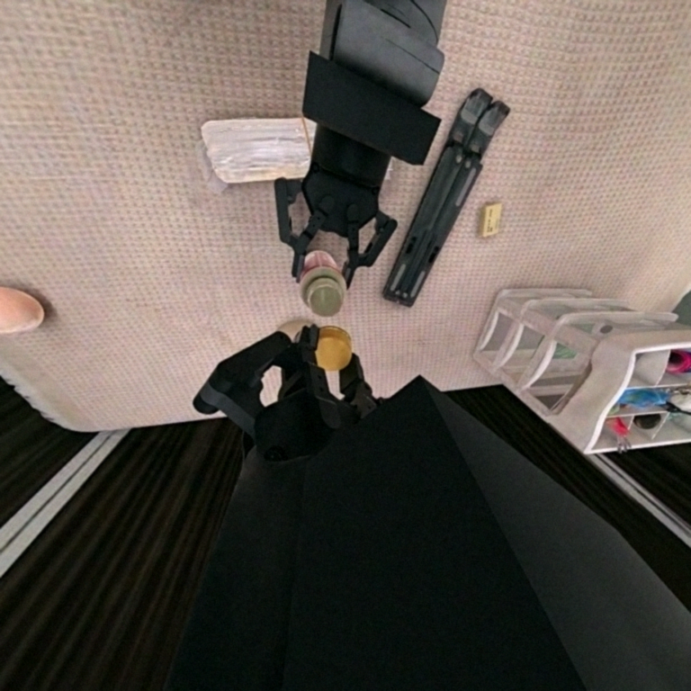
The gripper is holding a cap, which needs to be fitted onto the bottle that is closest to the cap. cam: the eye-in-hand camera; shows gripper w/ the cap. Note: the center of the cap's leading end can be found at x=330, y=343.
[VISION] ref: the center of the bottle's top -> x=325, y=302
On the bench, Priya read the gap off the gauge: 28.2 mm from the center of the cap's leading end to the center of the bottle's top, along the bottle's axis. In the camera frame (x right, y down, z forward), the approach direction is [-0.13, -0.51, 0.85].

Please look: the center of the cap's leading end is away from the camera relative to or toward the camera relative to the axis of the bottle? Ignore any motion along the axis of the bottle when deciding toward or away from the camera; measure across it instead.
Away
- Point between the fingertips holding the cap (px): x=329, y=350
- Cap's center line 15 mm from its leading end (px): x=329, y=353
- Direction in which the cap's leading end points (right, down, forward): [0.03, -0.59, 0.80]
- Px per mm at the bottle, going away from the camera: 1.0
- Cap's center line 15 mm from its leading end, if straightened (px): x=332, y=352
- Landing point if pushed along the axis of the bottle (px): x=328, y=330
